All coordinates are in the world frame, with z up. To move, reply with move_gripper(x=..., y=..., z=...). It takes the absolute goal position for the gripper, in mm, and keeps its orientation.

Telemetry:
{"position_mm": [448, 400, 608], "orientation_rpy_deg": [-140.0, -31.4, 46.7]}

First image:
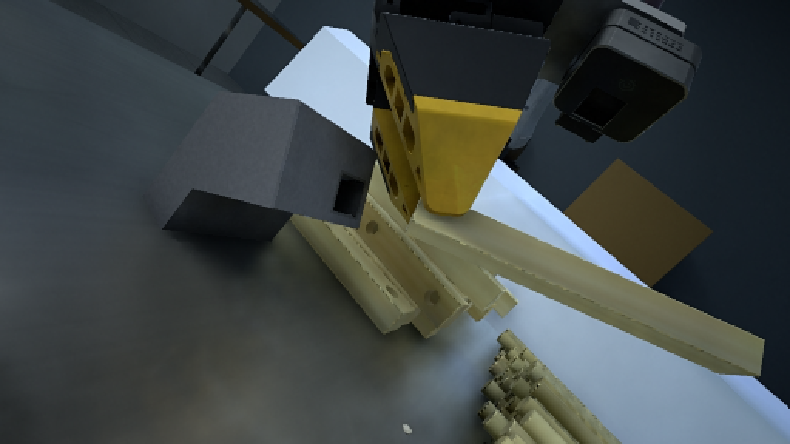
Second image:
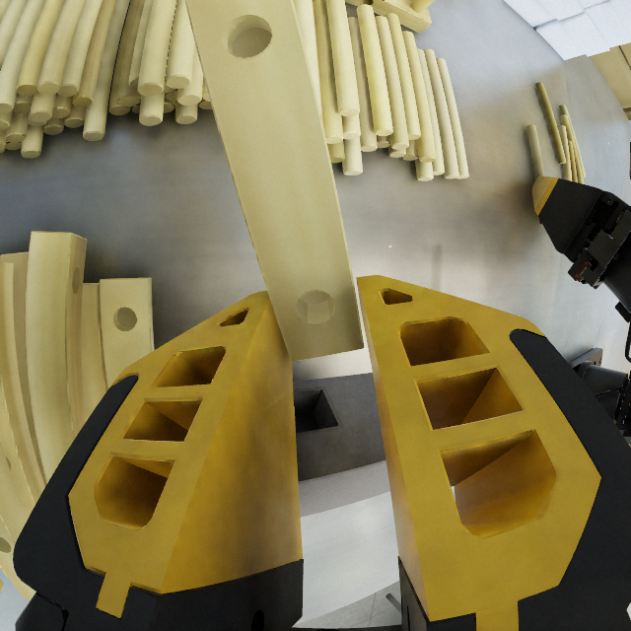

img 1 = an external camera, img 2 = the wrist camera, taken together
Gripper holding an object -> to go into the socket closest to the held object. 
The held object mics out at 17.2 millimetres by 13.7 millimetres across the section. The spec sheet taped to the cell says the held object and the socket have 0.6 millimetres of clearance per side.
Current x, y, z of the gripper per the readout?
[448, 400, 608]
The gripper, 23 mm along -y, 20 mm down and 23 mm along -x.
move_gripper(x=425, y=377, z=588)
